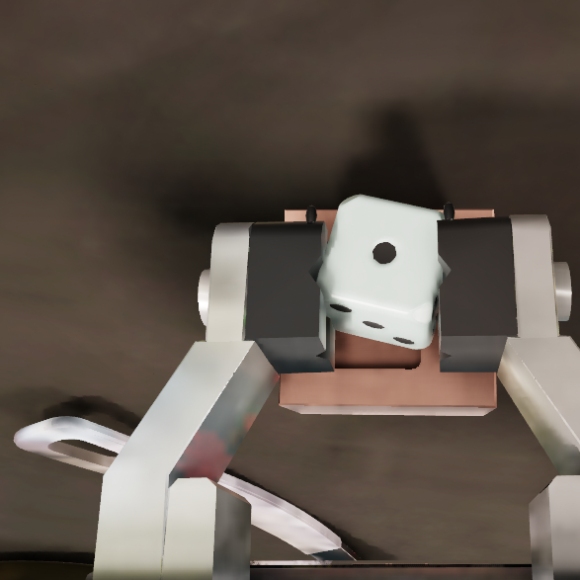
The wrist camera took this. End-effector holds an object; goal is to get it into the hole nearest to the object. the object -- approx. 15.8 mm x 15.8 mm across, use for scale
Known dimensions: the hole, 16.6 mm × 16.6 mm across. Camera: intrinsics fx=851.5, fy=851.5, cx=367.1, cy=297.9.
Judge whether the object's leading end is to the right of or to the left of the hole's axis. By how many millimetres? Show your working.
Leading end at (390, 292), hole at (369, 316)
Gap along the axis ≈ 10.5 mm
Pushed straight in, it lands at (392, 305)
Its miss has a component of 23.0 px to the right
Scale that way ≈ 6.23 px/mm
Offset = 23.0 / 6.23 = 3.7 mm
So: right, 3.7 mm
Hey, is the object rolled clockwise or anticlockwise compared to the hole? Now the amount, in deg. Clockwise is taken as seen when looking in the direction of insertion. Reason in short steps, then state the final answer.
Across its leading end, its midline runs from (339, 281) to (442, 304)
Matched to the hole, that would run from (337, 292) to (443, 292)
So it's rolled about 14° clockwise
So: clockwise, 14°
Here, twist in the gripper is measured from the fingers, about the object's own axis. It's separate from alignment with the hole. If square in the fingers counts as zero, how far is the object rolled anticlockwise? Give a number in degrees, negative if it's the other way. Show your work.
Across its leading end, its midline runs from (339, 281) to (442, 304)
Square in the fingers, that would run from (337, 294) to (443, 291)
So it's rolled about 15° clockwise
So: -15
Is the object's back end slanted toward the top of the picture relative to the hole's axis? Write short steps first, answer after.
Leading end at (390, 292)
10 mm back along its center line: (386, 268)
If it were straight, that would be at (387, 279)
The difference has a component of 11.0 px toward the top of the picture
At about 7.14 px/mm, that's 11.0 / 7.14 = 1.5 mm
Its back end leans asin(1.5 / 10) = 9° that way, so its leading end points toward the bottom of the picture
So: yes
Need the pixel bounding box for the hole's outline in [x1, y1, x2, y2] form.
[316, 266, 421, 369]
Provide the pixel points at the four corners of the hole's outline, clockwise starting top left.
(318, 266), (421, 266), (420, 369), (316, 368)
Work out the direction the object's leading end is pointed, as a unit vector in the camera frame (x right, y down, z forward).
[0.07, 0.33, 0.94]
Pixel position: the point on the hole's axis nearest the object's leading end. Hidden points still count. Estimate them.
(365, 305)
